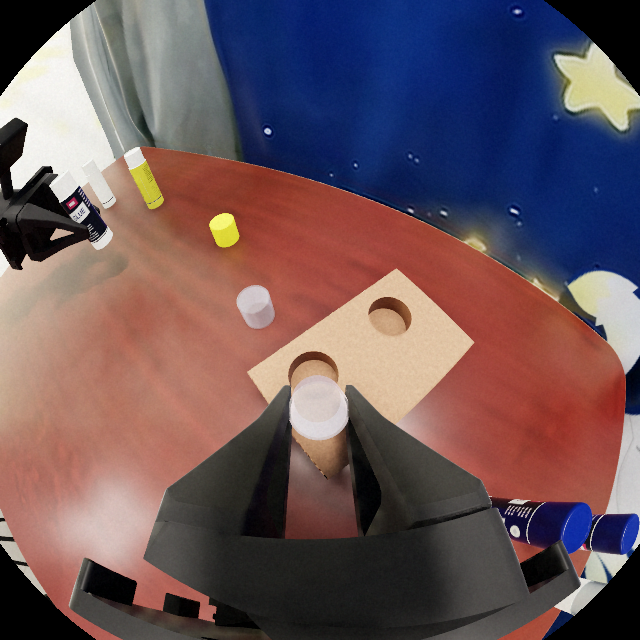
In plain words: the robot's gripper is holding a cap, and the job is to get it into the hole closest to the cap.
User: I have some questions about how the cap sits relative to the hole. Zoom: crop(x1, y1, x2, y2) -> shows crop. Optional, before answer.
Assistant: crop(210, 310, 410, 510)
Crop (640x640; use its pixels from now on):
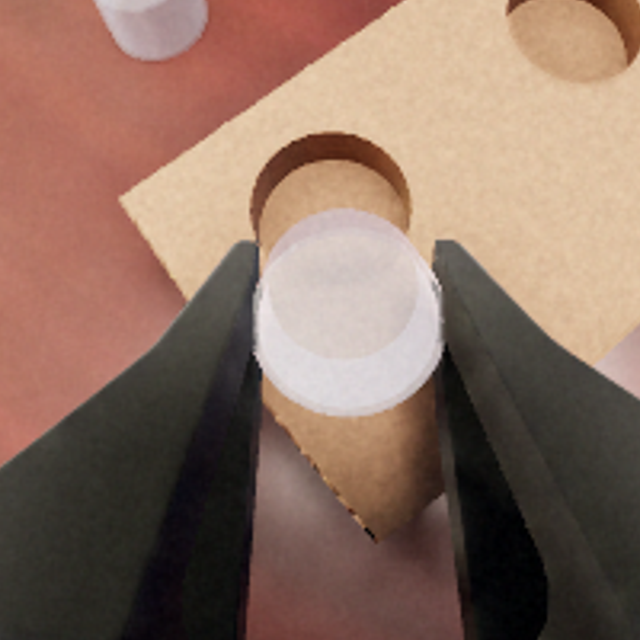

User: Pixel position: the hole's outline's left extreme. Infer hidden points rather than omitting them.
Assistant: (249, 206)

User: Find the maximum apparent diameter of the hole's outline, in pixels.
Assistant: 162

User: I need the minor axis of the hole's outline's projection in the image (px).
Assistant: 153

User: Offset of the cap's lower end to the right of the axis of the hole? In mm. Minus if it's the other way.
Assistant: +2.7

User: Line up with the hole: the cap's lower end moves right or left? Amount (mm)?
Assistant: 2.7 mm left

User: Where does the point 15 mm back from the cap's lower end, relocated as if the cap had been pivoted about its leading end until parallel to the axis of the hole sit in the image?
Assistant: (341, 266)

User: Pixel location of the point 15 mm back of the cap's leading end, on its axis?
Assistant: (346, 309)

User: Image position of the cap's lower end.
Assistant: (343, 288)

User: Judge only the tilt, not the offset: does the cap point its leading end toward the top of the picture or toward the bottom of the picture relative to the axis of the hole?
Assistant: up

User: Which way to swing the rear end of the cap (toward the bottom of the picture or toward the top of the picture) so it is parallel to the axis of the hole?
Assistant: up

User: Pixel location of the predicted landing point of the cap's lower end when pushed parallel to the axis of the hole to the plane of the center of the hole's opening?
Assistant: (345, 305)

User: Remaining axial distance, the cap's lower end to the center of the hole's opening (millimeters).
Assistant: 14.1 mm

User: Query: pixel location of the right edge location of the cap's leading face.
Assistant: (424, 287)

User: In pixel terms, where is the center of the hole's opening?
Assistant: (330, 206)

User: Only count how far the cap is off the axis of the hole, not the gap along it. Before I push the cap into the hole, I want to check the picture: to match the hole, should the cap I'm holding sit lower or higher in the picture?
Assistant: higher

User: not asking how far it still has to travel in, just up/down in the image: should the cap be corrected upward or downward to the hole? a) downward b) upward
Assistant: b

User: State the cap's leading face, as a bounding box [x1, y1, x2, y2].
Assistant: [262, 208, 424, 365]

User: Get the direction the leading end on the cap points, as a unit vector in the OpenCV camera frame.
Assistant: [-0.04, 0.10, 0.99]

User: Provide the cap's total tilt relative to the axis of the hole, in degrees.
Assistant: 23.1
